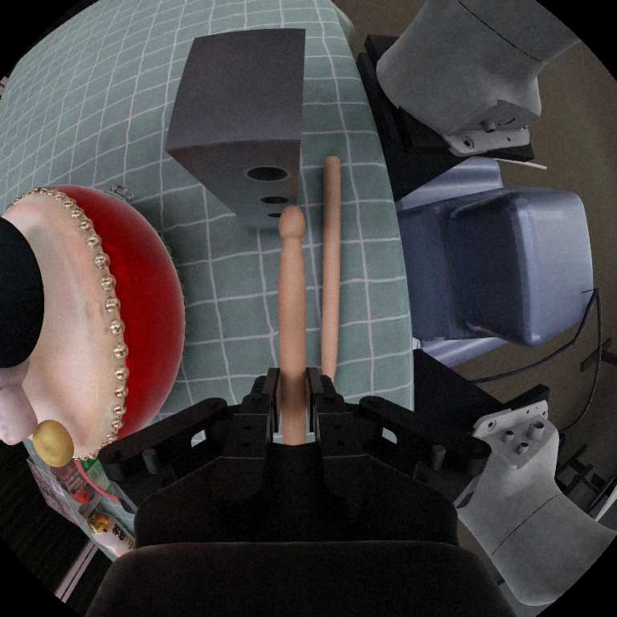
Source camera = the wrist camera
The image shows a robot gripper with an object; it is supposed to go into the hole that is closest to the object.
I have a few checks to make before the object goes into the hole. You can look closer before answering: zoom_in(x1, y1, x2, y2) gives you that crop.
zoom_in(220, 170, 350, 300)
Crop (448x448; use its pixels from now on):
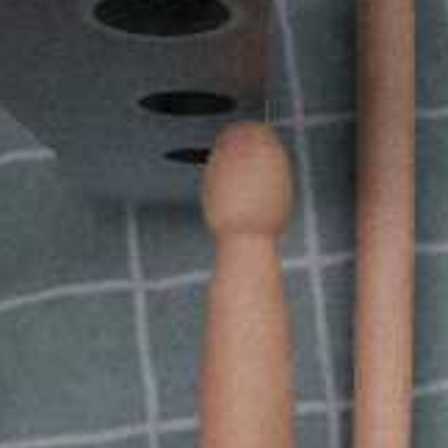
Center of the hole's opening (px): (187, 104)
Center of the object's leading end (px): (247, 121)
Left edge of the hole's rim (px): (137, 103)
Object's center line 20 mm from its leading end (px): (247, 247)
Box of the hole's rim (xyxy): [137, 90, 237, 116]
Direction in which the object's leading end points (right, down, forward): [0.00, -0.99, -0.15]
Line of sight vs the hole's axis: 75 deg
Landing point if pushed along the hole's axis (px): (248, 104)
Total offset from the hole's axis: 9.5 mm
